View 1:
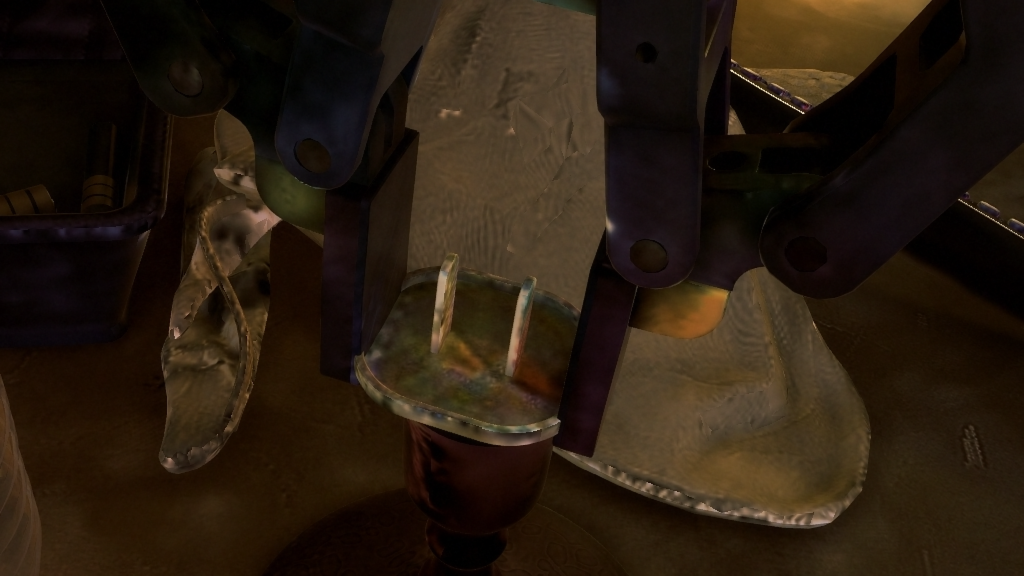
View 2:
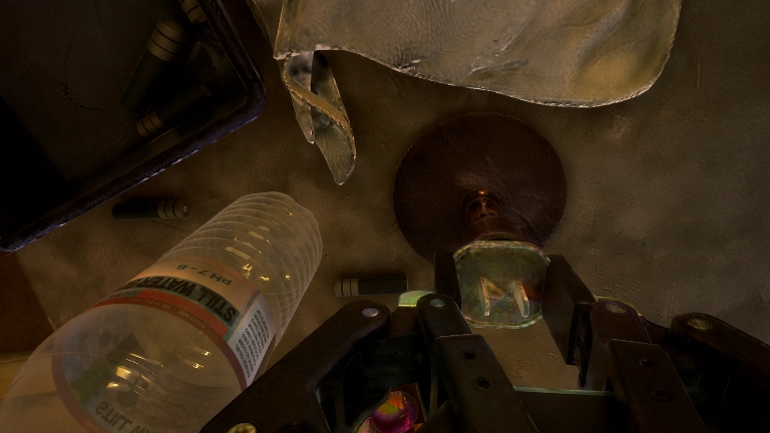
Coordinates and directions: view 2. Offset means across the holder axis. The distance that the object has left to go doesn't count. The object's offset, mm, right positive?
-2.1 mm
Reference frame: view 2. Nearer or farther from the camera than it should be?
farther
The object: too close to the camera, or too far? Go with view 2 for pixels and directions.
Too far
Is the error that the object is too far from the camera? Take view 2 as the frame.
Yes
